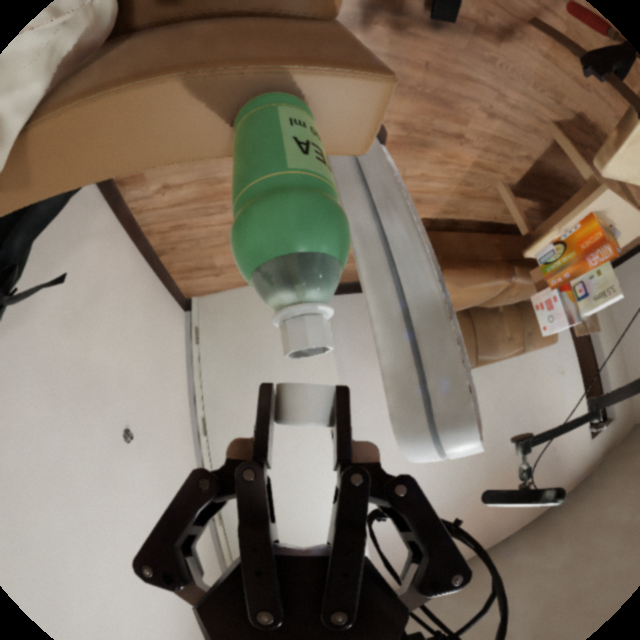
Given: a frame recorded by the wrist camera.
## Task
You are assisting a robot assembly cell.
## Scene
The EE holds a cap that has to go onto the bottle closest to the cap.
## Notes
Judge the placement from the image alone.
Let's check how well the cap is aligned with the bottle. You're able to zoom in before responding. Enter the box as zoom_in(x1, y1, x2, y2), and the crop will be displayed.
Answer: zoom_in(260, 340, 380, 460)
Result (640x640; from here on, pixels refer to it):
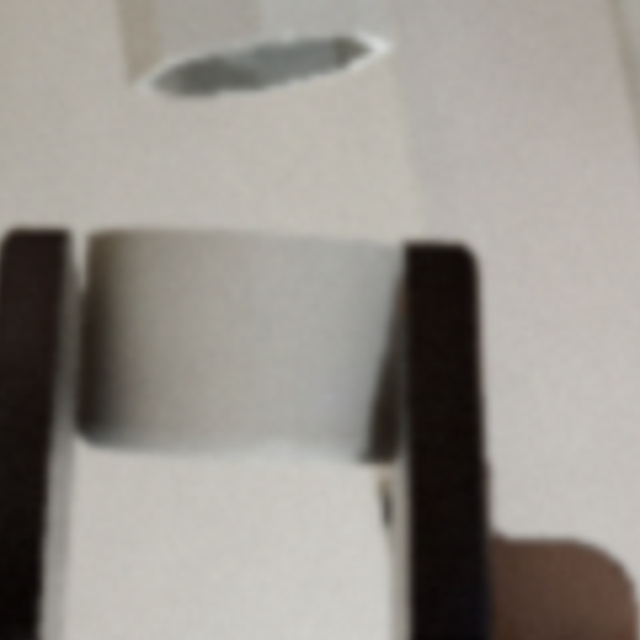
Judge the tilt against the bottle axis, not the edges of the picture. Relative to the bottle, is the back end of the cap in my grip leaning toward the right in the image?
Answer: No
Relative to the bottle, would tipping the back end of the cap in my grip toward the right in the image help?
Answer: Yes
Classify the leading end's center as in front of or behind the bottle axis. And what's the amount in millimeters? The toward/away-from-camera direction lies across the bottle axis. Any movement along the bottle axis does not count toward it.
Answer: Hard to tell from this view: probably between 4.0 mm in front and 6.0 mm behind. I'd look again from closer, or from another side.
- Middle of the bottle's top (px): (262, 68)
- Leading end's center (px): (251, 248)
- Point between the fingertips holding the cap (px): (246, 283)
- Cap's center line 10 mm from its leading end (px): (245, 357)
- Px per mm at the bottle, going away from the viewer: 2.2
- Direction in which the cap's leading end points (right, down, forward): [0.04, -0.94, 0.33]
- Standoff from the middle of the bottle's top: 16.2 mm
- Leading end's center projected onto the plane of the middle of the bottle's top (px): (224, 78)
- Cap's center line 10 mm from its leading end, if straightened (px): (268, 356)
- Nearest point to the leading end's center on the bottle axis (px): (290, 241)
